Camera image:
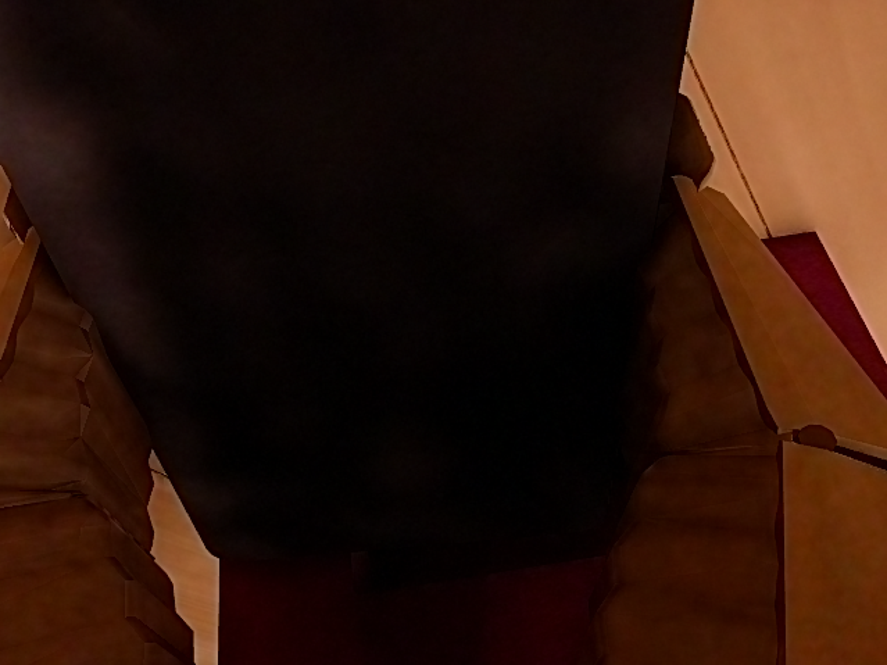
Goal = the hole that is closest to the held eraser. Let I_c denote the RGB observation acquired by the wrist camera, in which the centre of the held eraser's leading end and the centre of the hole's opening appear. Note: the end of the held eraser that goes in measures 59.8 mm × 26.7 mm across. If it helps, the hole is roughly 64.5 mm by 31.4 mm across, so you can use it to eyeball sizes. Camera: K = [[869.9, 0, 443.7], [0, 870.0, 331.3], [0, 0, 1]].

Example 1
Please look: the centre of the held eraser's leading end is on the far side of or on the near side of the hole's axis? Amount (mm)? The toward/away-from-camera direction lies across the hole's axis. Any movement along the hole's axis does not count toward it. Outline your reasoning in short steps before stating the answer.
Leading end at (407, 477), hole at (528, 479)
Gap along the axis ≈ 15.5 mm
Pushed straight in, it lands at (416, 517)
Its miss has a component of 29.9 px to the near side
Scale that way ≈ 5.3 px/mm
Offset = 29.9 / 5.3 = 5.6 mm
=> 5.6 mm to the near side
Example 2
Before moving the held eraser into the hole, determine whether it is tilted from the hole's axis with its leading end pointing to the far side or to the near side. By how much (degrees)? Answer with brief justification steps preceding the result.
If it were straight, the held eraser would be seen about 27° from end-on
It's seen about 36° from end-on
Its back end leans 36 - 27 = 9° to the far side, so its leading end points to the near side
=> 9° to the near side
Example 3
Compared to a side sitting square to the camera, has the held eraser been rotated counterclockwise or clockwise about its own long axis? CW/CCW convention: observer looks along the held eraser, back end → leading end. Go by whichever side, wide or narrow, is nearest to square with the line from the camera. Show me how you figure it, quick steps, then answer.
Across its leading end, its midline runs from (231, 493) to (583, 461)
Square to the camera, that would run from (230, 507) to (579, 447)
So it's rolled about 6° clockwise
=> clockwise
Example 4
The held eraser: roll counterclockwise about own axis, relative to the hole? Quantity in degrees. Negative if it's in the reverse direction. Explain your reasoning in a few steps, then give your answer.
Across its leading end, its midline runs from (231, 493) to (583, 461)
Matched to the hole, that would run from (230, 503) to (581, 451)
So it's rolled about 4° clockwise
=> -4
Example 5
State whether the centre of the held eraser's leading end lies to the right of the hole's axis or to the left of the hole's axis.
left
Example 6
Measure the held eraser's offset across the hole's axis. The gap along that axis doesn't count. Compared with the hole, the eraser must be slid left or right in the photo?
Right
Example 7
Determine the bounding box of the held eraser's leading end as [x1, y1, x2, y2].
[221, 397, 599, 568]
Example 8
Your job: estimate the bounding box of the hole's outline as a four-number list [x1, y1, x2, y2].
[340, 377, 738, 595]
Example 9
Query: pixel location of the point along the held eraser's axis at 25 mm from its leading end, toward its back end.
(390, 369)
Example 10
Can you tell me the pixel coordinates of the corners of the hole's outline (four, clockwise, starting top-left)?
(340, 430), (681, 377), (738, 534), (353, 595)
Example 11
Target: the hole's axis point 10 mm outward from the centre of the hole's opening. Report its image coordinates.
(529, 452)
